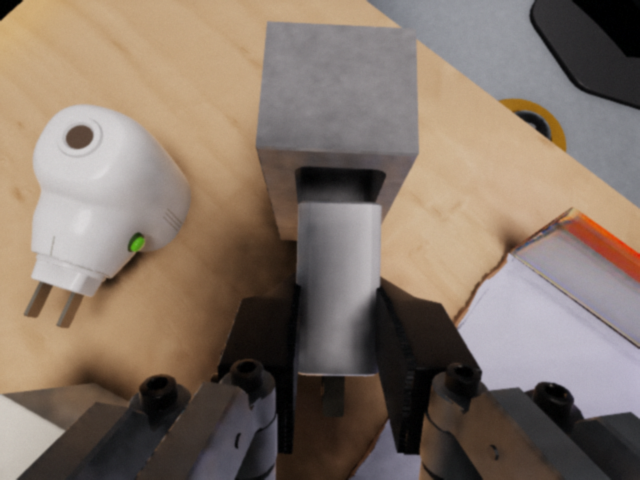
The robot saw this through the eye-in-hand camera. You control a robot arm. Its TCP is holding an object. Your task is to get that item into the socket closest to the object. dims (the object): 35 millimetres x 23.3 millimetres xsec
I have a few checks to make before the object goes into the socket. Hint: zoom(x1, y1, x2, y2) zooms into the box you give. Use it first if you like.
zoom(170, 50, 560, 440)
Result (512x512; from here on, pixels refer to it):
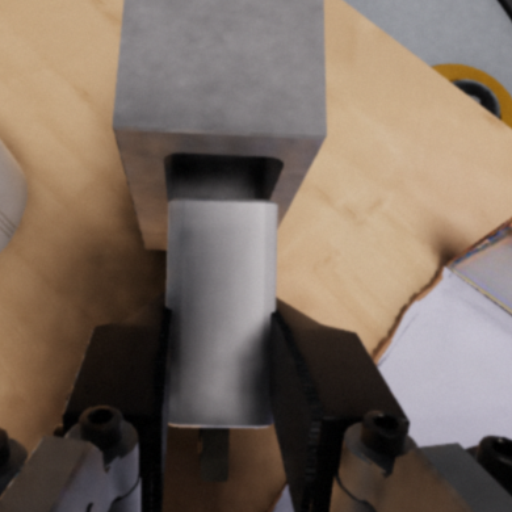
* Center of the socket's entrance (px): (219, 188)
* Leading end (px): (218, 206)
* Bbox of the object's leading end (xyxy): [168, 195, 281, 215]
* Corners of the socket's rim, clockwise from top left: (162, 151), (286, 157), (262, 216), (168, 212)
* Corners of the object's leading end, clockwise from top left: (168, 195), (281, 198), (256, 215), (170, 213)
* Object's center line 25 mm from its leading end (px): (216, 312)
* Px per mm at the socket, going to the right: 4.2
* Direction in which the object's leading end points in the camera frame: [0.02, -1.00, 0.04]
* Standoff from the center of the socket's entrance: 4 mm
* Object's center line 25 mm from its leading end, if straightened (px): (215, 311)
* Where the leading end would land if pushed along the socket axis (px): (219, 190)
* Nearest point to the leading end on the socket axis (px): (219, 205)
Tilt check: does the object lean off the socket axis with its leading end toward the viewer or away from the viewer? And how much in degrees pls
13 degrees toward
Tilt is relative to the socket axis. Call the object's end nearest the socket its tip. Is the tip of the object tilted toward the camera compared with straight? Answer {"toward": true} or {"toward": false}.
{"toward": true}
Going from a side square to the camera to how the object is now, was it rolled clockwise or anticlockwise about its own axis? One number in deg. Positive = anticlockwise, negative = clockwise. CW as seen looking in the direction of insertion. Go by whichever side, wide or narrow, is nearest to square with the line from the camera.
-4
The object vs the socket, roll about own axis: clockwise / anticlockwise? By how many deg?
1 degree clockwise
